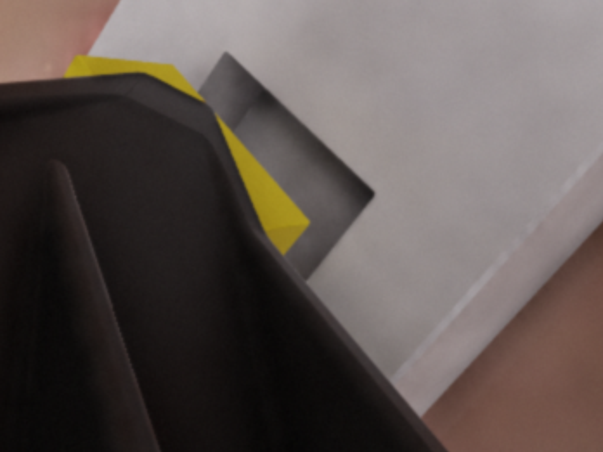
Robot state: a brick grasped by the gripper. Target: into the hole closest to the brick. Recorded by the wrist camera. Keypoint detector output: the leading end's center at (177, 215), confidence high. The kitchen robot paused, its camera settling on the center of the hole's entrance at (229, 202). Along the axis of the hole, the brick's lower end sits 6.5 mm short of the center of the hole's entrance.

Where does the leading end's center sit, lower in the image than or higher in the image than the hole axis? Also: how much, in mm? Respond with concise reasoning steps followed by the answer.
Leading end at (177, 215), hole at (229, 202)
Gap along the axis ≈ 6.5 mm
Pushed straight in, it lands at (206, 217)
Its miss has a component of 17.6 px toward the bottom of the picture
Scale that way ≈ 6.77 px/mm
Offset = 17.6 / 6.77 = 2.6 mm
Answer: Lower, 2.6 mm
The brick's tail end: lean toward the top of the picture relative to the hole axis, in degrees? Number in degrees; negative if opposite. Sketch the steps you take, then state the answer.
Leading end at (177, 215)
10 mm back along its center line: (128, 220)
If it were straight, that would be at (128, 211)
The difference has a component of 9.1 px toward the bottom of the picture
At about 7.45 px/mm, that's 9.1 / 7.45 = 1.2 mm
Its tail end leans asin(1.2 / 10) = 7° that way, so its leading end points toward the top of the picture
Answer: -7
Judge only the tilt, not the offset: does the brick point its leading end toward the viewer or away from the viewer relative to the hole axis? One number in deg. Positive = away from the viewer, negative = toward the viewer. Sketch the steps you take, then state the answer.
Leading end at (177, 215)
10 mm back along its center line: (128, 220)
If it were straight, that would be at (128, 211)
The difference has a component of 0.6 px toward the viewer
At about 5.1 px/mm, that's 0.6 / 5.1 = 0.1 mm
Its tail end leans asin(0.1 / 10) = 1° that way, so its leading end points away from the viewer
Answer: 1
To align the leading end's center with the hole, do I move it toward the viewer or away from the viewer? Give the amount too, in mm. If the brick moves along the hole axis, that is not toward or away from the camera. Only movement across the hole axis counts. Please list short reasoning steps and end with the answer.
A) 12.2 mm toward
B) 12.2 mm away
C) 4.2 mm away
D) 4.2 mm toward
Leading end at (177, 215), hole at (229, 202)
Gap along the axis ≈ 6.5 mm
Pushed straight in, it lands at (206, 217)
Its miss has a component of 21.9 px away from the viewer
Scale that way ≈ 5.21 px/mm
Offset = 21.9 / 5.21 = 4.2 mm
Answer: D
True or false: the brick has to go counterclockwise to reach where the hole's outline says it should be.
True.
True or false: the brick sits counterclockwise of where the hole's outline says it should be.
False.
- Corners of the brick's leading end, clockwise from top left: (172, 63), (311, 222), (182, 376), (76, 210)
